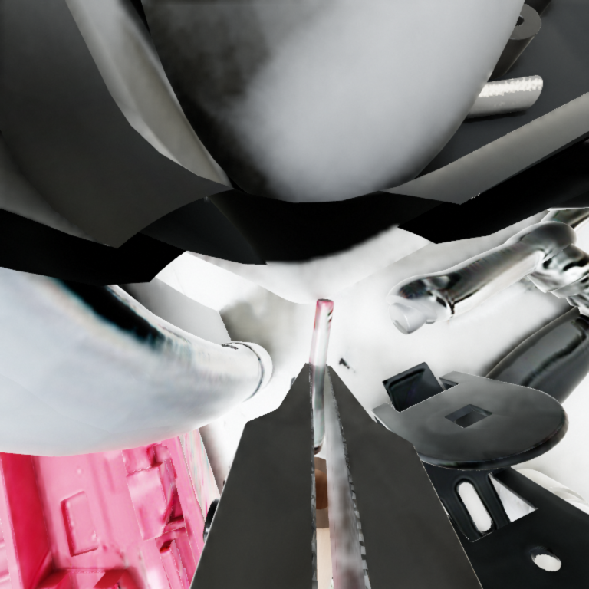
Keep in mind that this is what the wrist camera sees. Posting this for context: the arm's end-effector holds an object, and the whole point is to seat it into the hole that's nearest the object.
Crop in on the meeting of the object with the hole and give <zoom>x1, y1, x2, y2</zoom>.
<zoom>180, 320, 430, 570</zoom>
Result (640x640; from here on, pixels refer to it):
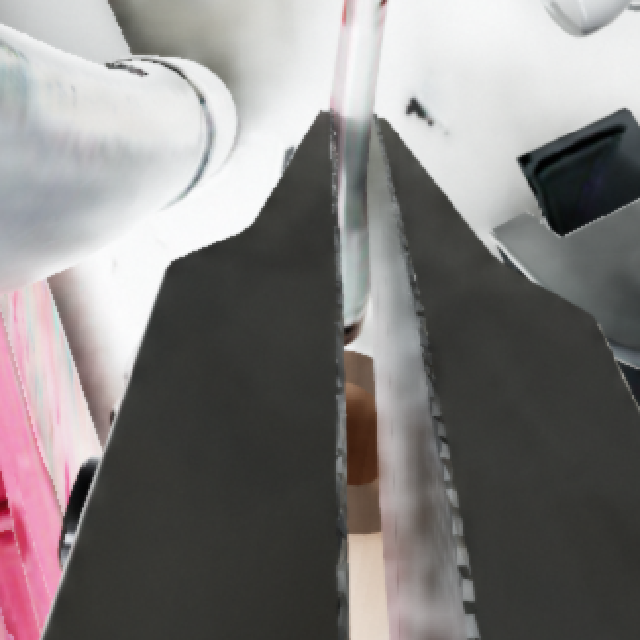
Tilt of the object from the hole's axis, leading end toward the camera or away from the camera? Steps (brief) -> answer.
If it were straight, the object would be seen about 40° from end-on
It's seen about 50° from end-on
Its tail end leans 50 - 40 = 10° away from the camera, so its leading end points toward the camera
Answer: Toward
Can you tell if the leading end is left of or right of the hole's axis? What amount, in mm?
Left, 4.2 mm
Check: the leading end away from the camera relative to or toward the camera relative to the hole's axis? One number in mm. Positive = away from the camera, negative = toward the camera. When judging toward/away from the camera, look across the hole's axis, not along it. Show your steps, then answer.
Leading end at (328, 321), hole at (347, 429)
Gap along the axis ≈ 3.7 mm
Pushed straight in, it lands at (325, 343)
Its miss has a component of 77.4 px away from the camera
Scale that way ≈ 7.95 px/mm
Offset = 77.4 / 7.95 = 9.7 mm
Answer: 9.7
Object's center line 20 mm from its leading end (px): (347, 180)
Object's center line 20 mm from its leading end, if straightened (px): (345, 197)
